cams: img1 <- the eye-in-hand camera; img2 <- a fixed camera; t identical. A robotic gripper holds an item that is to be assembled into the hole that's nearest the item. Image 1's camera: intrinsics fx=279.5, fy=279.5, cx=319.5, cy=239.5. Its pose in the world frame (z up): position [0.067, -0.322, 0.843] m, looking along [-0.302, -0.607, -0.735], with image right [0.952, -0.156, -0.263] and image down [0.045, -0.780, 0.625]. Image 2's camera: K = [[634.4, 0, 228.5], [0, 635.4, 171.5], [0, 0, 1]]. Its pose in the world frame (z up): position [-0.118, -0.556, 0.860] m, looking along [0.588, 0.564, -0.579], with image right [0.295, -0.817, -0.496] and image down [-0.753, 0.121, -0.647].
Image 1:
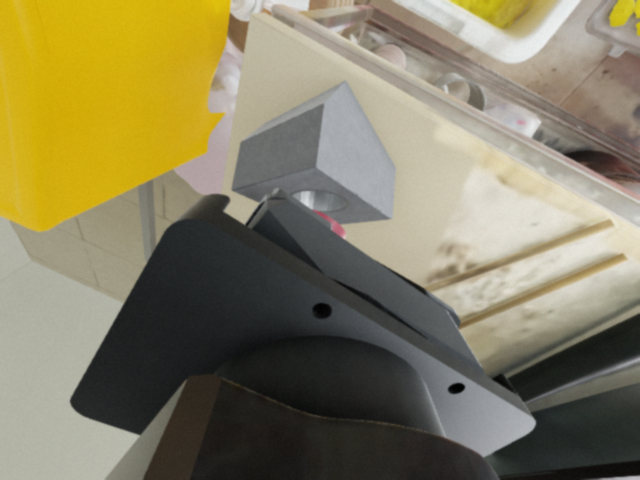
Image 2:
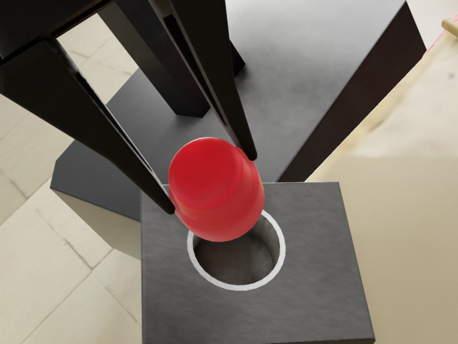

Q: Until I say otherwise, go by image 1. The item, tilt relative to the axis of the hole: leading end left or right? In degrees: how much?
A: 21° right

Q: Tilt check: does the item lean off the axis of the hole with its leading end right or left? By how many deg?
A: 21° right

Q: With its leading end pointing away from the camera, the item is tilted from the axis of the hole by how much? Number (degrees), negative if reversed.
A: 4

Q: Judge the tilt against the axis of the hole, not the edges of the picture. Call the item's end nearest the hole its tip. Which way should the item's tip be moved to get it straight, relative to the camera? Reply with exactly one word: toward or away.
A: toward

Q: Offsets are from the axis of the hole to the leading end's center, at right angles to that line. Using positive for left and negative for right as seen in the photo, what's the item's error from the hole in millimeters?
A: -2.9 mm

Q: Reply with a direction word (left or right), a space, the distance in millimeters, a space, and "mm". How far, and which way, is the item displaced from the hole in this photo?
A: right 2.9 mm

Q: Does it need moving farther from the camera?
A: Yes.
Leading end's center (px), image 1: (320, 223)
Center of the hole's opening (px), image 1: (318, 202)
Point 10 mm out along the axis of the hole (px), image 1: (316, 216)
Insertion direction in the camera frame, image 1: [0.12, -0.97, 0.22]
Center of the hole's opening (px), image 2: (236, 243)
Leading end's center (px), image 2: (221, 198)
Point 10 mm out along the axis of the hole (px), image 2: (239, 230)
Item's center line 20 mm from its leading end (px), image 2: (210, 180)
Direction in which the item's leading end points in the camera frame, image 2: [0.18, 0.36, 0.92]
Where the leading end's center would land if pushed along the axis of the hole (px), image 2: (217, 222)
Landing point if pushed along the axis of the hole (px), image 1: (323, 195)

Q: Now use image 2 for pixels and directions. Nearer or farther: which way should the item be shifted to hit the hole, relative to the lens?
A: Nearer

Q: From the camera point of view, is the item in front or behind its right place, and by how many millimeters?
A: Behind, 8.0 mm
